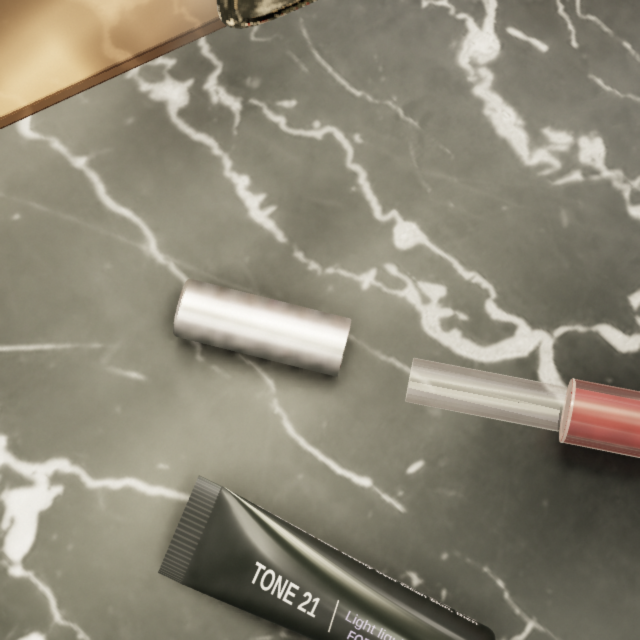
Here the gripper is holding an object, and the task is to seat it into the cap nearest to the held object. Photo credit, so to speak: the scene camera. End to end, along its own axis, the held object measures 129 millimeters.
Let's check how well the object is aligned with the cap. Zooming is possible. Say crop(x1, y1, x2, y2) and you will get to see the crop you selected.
crop(260, 210, 570, 520)
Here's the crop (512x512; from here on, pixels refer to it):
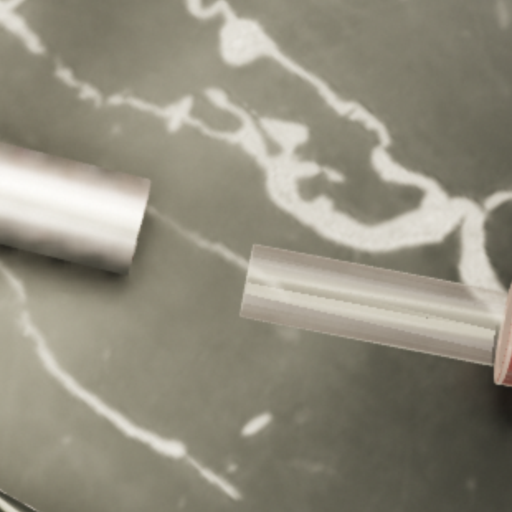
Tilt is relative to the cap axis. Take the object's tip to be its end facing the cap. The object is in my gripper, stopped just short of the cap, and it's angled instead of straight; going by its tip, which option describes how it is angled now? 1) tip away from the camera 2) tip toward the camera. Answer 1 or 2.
1
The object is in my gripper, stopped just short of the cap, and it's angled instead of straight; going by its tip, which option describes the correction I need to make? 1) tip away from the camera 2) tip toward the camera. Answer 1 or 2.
2
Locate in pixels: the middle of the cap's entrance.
(139, 227)
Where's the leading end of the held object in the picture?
(246, 280)
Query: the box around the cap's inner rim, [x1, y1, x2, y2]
[129, 187, 149, 267]
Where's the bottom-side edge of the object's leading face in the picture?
(239, 316)
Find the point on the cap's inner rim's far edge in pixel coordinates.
(138, 227)
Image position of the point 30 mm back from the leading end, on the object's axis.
(457, 321)
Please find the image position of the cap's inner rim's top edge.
(149, 186)
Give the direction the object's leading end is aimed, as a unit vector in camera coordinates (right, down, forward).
[-0.98, -0.19, 0.10]
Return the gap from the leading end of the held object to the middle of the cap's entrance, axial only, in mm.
16.5 mm
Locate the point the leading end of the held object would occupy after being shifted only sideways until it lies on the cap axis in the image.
(252, 256)
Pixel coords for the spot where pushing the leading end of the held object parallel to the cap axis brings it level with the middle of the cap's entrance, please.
(133, 251)
